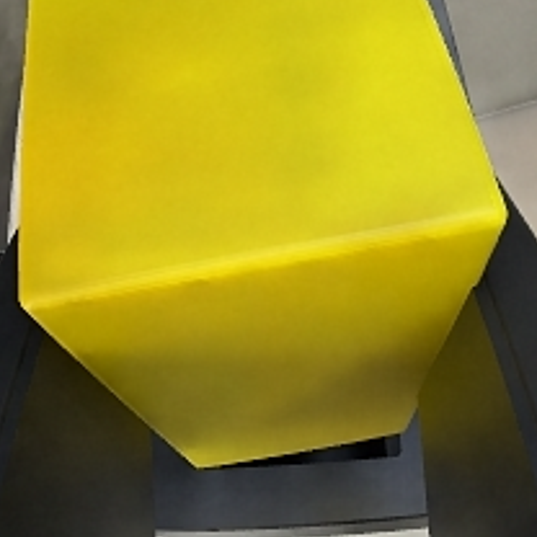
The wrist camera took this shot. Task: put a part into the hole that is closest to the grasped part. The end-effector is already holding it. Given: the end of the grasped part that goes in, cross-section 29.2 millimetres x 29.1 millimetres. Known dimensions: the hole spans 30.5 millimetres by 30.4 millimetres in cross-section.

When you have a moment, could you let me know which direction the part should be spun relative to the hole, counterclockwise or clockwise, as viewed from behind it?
Clockwise

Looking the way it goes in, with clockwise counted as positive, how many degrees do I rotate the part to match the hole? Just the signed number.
+6

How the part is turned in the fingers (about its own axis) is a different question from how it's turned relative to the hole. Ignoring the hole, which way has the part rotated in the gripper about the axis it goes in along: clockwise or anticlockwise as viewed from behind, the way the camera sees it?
anticlockwise

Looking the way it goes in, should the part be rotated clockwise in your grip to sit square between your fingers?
Yes
